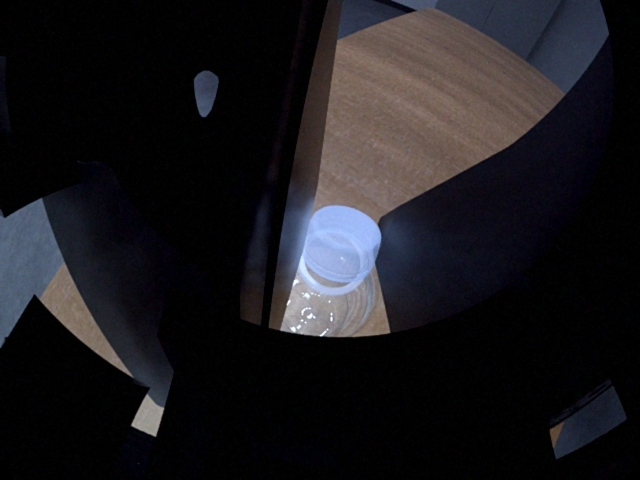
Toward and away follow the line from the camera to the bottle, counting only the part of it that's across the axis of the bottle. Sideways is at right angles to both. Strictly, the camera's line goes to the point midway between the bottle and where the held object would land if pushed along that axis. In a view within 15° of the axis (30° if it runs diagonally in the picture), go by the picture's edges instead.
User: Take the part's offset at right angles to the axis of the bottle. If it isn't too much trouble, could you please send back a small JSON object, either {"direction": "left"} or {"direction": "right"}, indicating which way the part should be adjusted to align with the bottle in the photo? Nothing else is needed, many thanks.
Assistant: {"direction": "left"}

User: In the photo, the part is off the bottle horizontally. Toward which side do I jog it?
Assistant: The left side

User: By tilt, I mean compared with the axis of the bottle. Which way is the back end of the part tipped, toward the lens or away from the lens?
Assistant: Away from the lens

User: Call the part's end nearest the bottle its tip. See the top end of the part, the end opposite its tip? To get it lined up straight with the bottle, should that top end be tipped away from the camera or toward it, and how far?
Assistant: Toward the camera, 26 degrees.

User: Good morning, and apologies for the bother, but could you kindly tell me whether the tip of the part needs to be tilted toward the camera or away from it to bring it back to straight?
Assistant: Away
